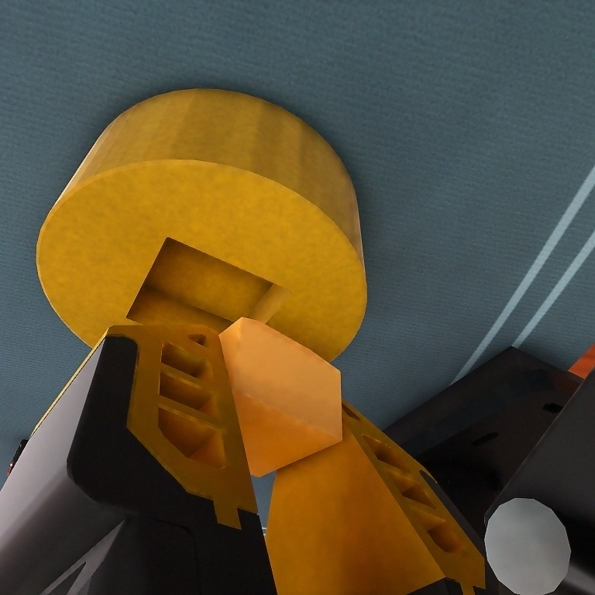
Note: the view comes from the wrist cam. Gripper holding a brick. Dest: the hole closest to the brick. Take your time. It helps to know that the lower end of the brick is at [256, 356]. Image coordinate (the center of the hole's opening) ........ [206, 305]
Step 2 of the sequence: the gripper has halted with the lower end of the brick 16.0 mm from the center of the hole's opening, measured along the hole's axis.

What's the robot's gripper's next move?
Turn the brick 10.4° counterclockwise, as seen from its tail end. Move the brick 16.3 mm left. Then push it straight in.
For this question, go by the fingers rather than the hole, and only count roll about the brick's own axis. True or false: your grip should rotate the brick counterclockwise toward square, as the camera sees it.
True
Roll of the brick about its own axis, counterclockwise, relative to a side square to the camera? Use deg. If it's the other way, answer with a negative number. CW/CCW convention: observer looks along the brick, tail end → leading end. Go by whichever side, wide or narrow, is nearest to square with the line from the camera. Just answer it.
-33.8
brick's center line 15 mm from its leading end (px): [251, 405]
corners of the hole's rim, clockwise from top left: [167, 236], [293, 291], [236, 357], [125, 318]
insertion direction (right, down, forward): [0.02, -0.72, 0.69]
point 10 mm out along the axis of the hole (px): [200, 331]
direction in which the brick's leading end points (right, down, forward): [0.04, -0.74, 0.68]
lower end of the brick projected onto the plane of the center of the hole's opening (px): [261, 313]
